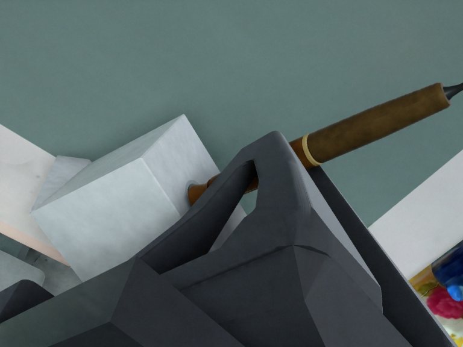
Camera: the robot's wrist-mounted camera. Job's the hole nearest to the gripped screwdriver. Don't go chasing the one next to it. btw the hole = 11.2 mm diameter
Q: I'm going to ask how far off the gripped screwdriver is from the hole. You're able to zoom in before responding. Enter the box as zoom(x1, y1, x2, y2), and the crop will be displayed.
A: zoom(120, 160, 220, 260)
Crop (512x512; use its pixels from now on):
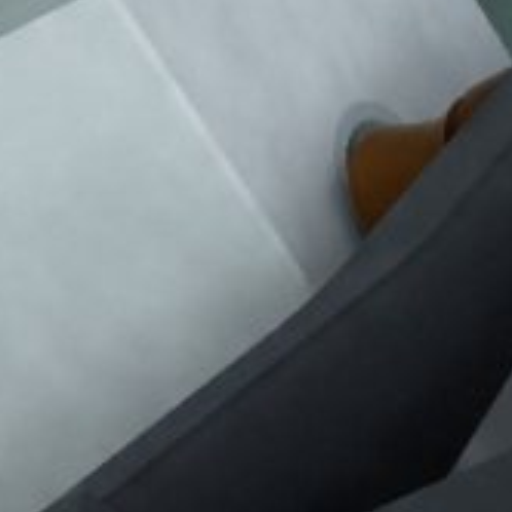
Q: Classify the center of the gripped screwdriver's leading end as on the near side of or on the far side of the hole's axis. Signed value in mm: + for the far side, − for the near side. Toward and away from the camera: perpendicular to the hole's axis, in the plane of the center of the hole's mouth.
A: -8.2
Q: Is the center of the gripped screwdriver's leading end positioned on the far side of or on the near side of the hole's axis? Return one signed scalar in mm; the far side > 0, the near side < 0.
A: -8.2
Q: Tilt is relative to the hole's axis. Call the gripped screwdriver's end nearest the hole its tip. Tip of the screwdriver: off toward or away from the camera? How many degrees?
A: Away, 12°
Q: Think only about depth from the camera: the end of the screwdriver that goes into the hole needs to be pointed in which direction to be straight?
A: Toward the camera
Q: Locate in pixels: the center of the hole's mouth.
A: [395, 192]
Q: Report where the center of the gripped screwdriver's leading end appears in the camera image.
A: [396, 195]
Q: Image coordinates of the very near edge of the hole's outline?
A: [357, 208]
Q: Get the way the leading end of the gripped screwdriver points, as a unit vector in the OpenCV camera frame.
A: [-0.73, 0.32, 0.60]
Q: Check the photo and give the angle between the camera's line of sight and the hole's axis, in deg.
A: 60
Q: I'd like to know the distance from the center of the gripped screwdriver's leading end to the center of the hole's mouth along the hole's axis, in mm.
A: 4.7
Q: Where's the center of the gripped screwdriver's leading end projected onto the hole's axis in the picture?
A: [448, 169]
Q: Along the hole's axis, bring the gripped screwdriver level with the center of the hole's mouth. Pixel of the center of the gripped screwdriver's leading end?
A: [340, 218]
